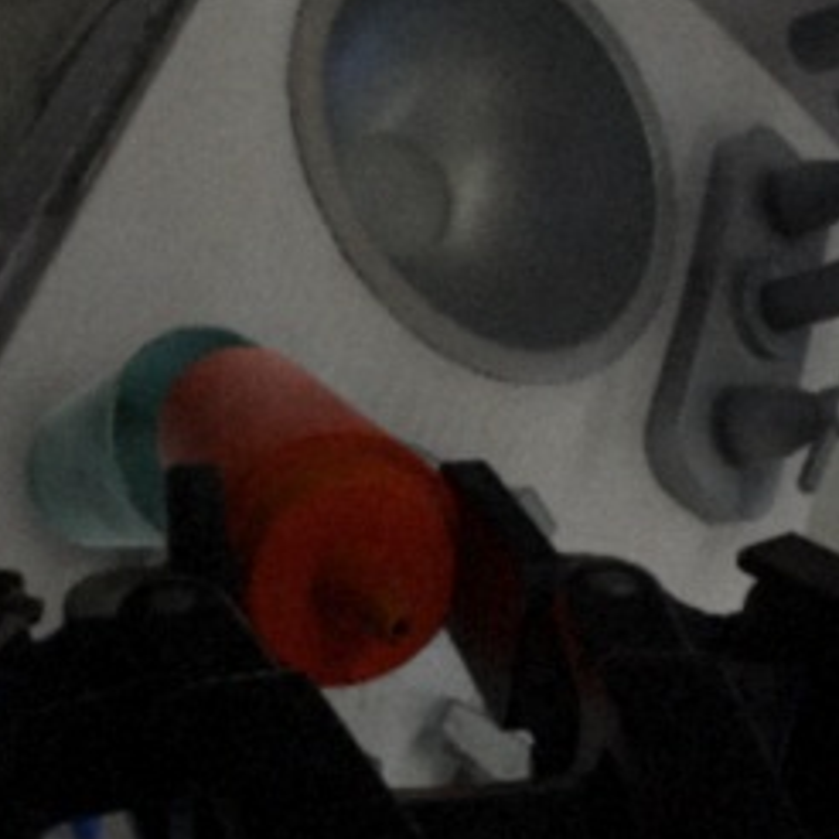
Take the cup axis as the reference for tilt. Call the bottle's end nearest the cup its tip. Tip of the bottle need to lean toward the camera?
Yes

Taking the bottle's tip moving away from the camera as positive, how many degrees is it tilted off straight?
24°

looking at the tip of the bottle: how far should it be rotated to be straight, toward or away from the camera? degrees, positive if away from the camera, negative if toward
-24°

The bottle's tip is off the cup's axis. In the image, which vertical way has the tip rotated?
Up

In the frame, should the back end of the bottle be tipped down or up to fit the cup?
up

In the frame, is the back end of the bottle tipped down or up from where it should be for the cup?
down

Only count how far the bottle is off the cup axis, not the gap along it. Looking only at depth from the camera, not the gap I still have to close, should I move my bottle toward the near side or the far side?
Toward the far side.

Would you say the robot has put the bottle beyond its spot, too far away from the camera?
No

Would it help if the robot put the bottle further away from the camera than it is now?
Yes

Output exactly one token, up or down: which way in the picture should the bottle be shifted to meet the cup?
up
